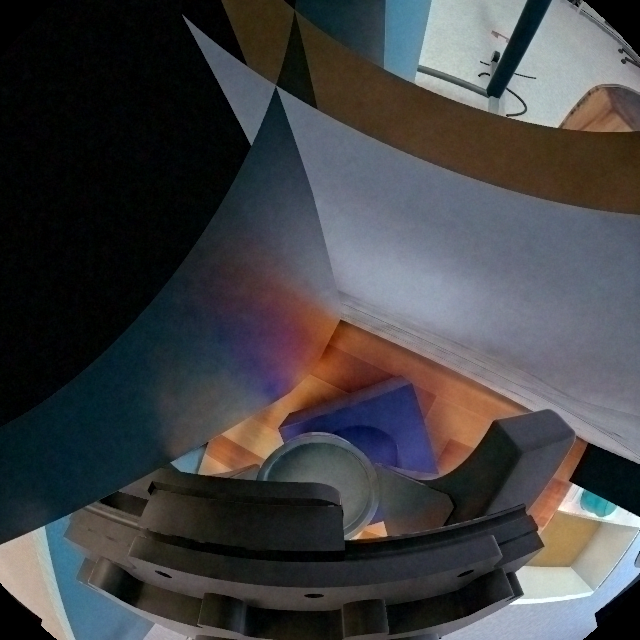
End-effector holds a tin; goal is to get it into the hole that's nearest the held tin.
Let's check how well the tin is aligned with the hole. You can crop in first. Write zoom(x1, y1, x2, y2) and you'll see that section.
zoom(190, 300, 490, 600)
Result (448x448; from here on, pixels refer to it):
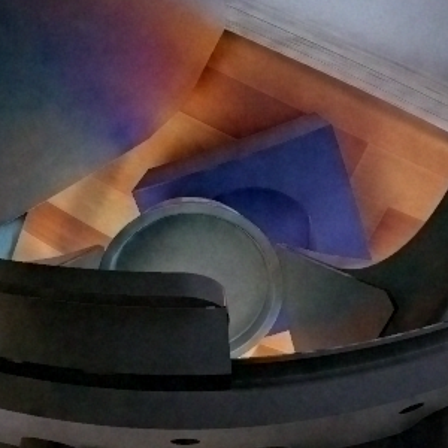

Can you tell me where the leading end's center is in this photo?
(190, 267)

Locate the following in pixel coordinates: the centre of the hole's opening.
(250, 248)

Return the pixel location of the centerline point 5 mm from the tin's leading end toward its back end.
(190, 270)

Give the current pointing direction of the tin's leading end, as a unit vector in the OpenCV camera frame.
[-0.01, 0.27, 0.96]

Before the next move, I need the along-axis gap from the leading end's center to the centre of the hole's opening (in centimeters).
2.5 cm

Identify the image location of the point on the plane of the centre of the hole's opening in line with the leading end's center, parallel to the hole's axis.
(195, 242)

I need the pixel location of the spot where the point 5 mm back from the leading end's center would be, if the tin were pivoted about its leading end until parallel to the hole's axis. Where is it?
(189, 272)

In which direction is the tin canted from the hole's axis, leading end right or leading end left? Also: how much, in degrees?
left, 5°

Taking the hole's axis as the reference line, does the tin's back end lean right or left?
right

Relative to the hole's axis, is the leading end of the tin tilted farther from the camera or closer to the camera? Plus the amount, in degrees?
farther, 13°

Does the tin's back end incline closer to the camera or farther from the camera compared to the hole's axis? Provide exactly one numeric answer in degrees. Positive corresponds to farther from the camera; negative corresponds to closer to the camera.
-13

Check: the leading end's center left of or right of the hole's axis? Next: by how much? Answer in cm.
left, 2.6 cm

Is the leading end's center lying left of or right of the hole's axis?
left

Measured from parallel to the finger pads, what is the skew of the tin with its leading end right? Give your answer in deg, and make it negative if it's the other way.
0

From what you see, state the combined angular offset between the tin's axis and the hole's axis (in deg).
14°
